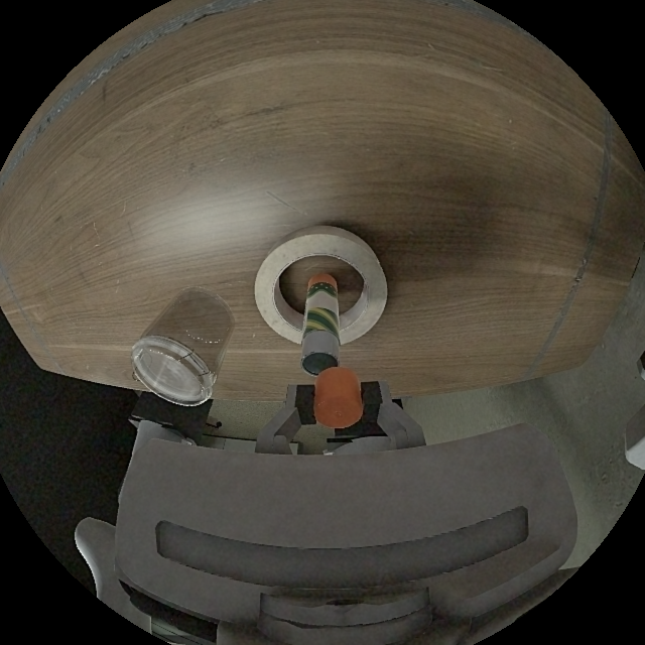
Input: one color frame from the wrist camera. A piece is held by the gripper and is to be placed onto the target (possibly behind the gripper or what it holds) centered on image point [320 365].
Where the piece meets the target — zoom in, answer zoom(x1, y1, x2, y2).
zoom(260, 320, 400, 460)
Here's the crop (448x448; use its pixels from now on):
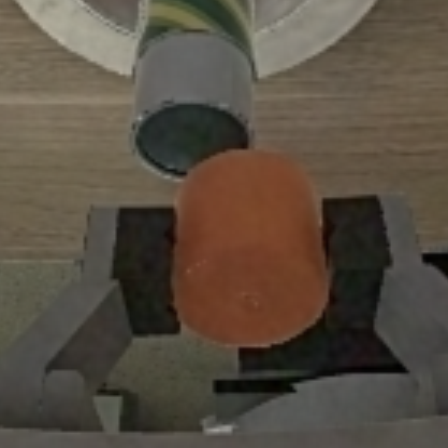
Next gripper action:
Tilt the piece's rear end 11 degrees away from the viewer, pivoting on its leading end. Shift the piece 10.2 mm to the left and 4.8 mm toward the viewer. Then push it straight on.
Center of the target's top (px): (192, 143)
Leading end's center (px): (245, 204)
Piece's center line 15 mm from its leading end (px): (248, 261)
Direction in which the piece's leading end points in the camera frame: [0.02, -0.45, 0.89]
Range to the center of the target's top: 15.2 cm
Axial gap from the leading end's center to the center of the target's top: 11.2 mm
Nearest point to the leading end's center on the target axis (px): (191, 189)
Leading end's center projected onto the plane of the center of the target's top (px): (244, 159)
